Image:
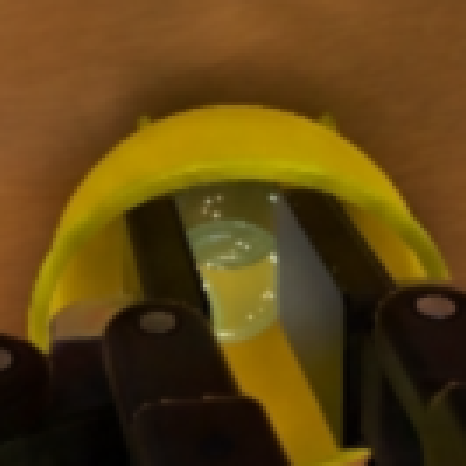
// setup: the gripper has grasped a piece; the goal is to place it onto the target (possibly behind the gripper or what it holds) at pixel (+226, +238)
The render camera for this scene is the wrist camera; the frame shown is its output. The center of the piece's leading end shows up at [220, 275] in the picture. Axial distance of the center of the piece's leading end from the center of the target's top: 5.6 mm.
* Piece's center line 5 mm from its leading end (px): [226, 289]
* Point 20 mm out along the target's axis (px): [235, 320]
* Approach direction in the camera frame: [0.08, -0.53, 0.84]
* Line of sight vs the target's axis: 36°
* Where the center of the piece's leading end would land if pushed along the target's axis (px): [218, 253]
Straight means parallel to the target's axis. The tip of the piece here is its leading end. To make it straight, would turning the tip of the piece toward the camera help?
Yes
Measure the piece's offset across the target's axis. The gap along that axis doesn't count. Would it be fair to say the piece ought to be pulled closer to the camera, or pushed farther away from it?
pulled
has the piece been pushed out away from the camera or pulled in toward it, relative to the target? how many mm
pushed out away from the camera, 2.7 mm
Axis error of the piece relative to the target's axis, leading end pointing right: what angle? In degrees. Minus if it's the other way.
-8
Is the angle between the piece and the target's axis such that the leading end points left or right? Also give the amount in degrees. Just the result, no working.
Left, 8°
